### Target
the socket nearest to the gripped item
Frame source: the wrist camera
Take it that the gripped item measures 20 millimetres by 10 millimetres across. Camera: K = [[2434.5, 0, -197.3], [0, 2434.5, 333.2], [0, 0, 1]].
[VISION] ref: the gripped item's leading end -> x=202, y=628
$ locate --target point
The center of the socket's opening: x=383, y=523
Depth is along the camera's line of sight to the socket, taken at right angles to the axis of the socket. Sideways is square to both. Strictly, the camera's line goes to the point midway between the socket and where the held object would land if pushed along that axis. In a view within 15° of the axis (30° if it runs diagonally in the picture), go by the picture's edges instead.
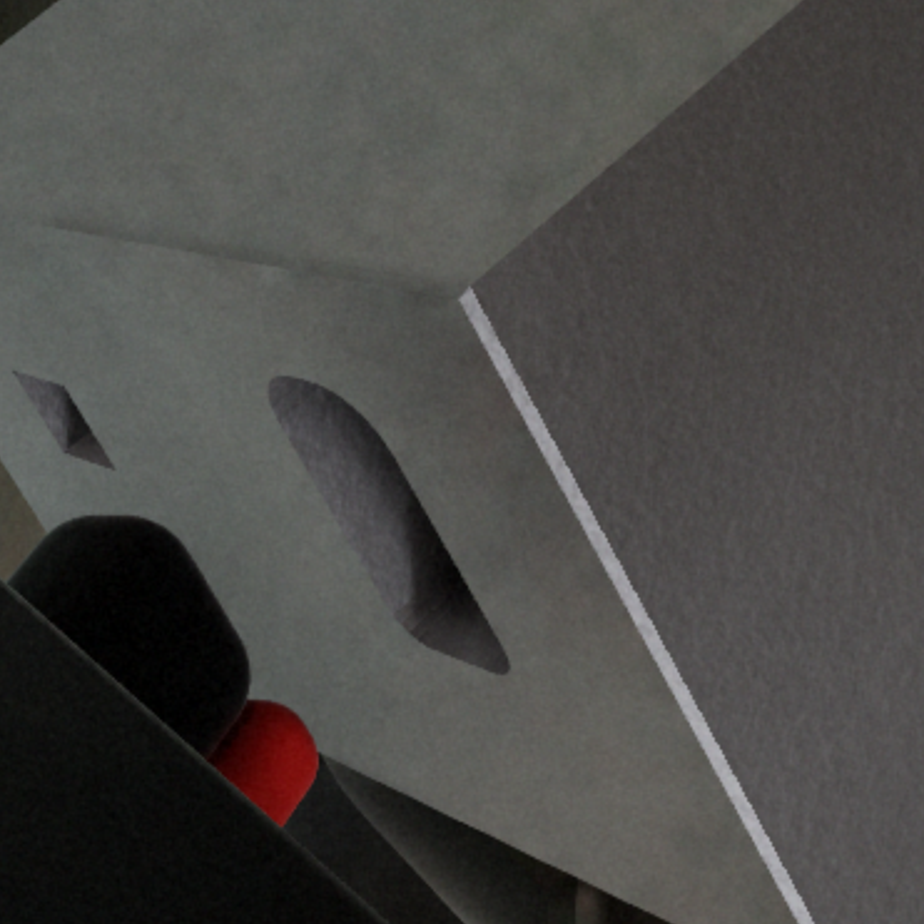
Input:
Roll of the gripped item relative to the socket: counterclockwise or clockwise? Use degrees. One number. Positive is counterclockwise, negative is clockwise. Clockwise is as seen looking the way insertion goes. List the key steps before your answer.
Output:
Across its leading end, its midline runs from x=123, y=496 to x=277, y=752
Matched to the socket, that would run from x=120, y=496 to x=280, y=753
So it's rolled about 1° clockwise
=> -1
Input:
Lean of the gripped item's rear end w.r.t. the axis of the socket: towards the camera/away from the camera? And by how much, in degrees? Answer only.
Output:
16 degrees towards
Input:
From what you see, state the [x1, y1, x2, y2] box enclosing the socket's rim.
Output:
[268, 376, 509, 674]
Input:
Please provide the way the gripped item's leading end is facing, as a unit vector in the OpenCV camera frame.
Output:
[0.60, -0.61, 0.52]
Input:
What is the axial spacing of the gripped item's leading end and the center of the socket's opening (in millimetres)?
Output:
11.8
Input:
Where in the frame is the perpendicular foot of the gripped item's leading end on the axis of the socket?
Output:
x=231, y=657
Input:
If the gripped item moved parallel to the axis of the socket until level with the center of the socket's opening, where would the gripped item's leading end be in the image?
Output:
x=353, y=495
